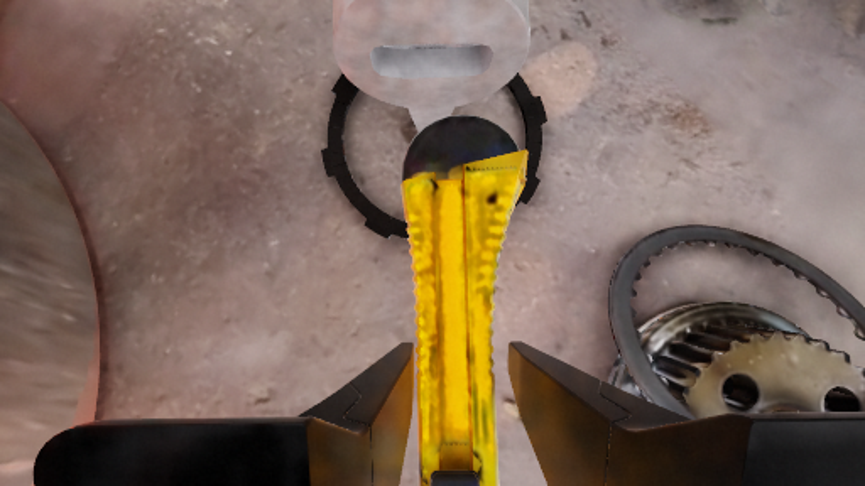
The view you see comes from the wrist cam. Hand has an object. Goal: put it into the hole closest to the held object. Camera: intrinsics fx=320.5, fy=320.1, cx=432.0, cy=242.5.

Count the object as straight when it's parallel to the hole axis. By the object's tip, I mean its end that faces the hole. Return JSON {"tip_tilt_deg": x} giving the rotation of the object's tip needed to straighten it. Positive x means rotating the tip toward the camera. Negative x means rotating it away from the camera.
{"tip_tilt_deg": 4}
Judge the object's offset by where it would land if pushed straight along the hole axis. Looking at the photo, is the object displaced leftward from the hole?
No
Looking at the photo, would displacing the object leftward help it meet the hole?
Yes
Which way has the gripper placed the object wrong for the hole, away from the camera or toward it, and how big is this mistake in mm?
Away from the camera, 2.1 mm.
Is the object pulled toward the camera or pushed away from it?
pushed
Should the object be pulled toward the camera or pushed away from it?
pulled
